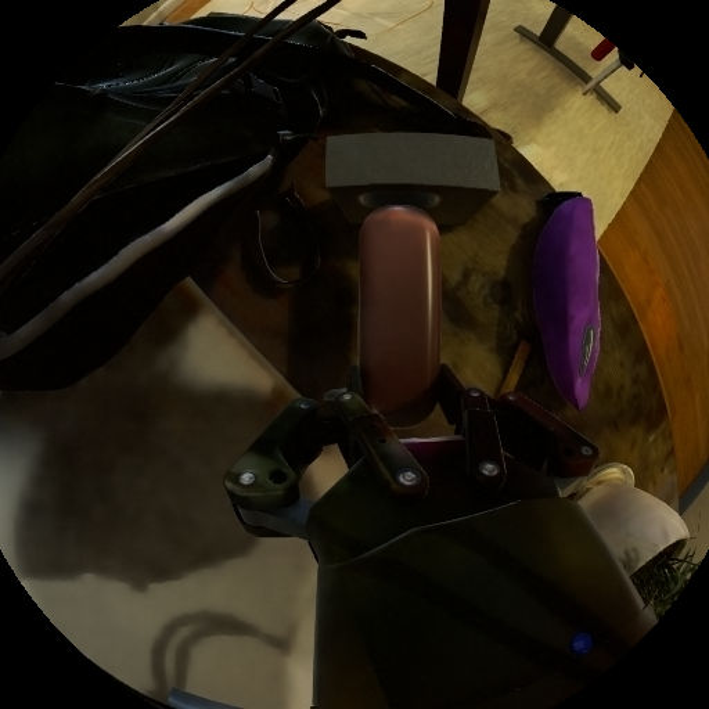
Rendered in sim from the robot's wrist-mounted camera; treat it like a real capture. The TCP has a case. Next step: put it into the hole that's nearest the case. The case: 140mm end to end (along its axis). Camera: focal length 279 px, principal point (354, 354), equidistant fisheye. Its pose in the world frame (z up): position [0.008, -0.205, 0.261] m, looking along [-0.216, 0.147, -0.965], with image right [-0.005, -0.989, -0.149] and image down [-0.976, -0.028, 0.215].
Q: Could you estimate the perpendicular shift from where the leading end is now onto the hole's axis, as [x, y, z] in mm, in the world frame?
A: [0.0, -0.6, -14.0]

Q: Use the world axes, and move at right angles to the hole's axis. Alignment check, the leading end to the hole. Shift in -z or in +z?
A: -z

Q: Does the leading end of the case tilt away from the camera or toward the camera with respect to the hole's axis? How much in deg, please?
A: 7° away

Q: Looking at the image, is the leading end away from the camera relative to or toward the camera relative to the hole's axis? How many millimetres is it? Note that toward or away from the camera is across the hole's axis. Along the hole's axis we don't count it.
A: Can't tell exactly from this view: probably between 24.0 mm toward and 10.0 mm toward. I'd look again from closer, or from another side.

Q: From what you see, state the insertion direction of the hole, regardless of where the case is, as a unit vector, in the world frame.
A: [1.00, 0.00, 0.00]

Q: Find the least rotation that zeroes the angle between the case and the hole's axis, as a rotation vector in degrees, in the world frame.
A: [0, -7, 0]

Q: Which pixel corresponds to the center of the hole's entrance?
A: (399, 200)

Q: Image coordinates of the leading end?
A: (398, 208)

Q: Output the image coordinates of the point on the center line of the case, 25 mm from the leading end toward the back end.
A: (399, 244)

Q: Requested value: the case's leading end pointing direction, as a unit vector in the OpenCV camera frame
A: [0.01, -1.00, -0.10]

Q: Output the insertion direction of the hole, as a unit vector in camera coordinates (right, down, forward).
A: [0.00, -0.98, -0.22]

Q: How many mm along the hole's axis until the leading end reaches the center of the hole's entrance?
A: 11.0 mm

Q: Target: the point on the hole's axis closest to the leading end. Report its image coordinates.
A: (399, 214)

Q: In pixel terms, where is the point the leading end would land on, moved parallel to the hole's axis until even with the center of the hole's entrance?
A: (398, 193)
